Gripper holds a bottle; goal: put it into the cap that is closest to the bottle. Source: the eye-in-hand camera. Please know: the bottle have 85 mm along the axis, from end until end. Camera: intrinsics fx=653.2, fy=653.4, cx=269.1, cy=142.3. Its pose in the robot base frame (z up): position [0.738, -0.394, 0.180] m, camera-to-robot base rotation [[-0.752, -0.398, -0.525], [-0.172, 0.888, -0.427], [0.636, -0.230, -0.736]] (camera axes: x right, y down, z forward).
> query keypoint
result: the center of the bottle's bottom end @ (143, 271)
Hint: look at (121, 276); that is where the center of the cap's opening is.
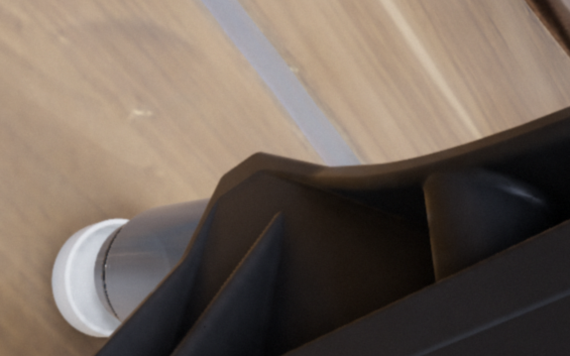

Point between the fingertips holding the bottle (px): (300, 211)
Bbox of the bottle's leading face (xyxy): [94, 220, 189, 325]
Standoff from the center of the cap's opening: 13 mm
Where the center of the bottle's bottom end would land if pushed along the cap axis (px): (122, 275)

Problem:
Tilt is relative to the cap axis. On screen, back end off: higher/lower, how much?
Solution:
Lower, 4°

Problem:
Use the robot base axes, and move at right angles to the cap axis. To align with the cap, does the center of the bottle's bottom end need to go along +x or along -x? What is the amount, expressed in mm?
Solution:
0 mm

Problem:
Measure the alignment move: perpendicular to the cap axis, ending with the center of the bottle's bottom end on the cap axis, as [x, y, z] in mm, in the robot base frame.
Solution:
[0.2, 0.2, 0.0]

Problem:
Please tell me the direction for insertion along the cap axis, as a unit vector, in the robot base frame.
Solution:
[0.00, 0.00, -1.00]

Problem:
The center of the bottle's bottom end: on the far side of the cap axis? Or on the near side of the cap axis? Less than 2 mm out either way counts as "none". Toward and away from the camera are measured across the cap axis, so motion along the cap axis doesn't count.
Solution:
none

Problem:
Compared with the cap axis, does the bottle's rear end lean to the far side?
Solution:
No

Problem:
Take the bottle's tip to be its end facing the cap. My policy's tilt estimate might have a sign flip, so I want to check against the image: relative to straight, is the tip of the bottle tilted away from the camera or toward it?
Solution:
The tip is tilted away from the camera.

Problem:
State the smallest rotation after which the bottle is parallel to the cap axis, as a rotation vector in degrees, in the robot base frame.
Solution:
[6, -2, 0]
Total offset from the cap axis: 0 mm
